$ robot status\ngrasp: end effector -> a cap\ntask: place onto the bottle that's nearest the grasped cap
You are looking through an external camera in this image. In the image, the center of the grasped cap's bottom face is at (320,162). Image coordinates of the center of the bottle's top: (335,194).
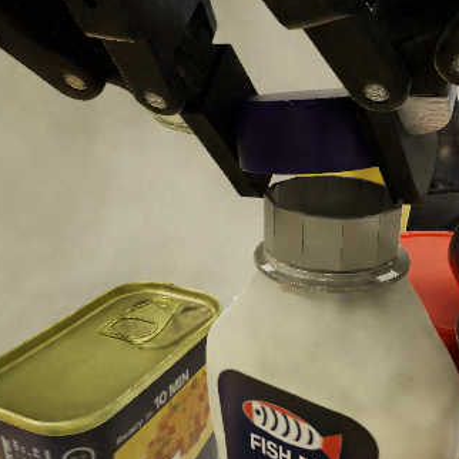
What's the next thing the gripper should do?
Tilt the cap's upper end 6 degrees right and 6 degrees to the near side, pivoting on its lower end. Move the cap 4.3 mm right and 7.3 mm to the near side. Then slide it straight on.
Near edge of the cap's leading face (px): (317,176)
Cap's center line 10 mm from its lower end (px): (317,122)
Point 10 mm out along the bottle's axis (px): (337,155)
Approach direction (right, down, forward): [-0.05, 0.90, 0.44]
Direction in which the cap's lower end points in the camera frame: [0.05, 0.94, 0.34]
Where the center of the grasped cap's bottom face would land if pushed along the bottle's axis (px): (318,185)
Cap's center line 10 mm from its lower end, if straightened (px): (321,122)
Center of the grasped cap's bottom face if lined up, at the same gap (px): (336,170)
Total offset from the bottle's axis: 8.5 mm
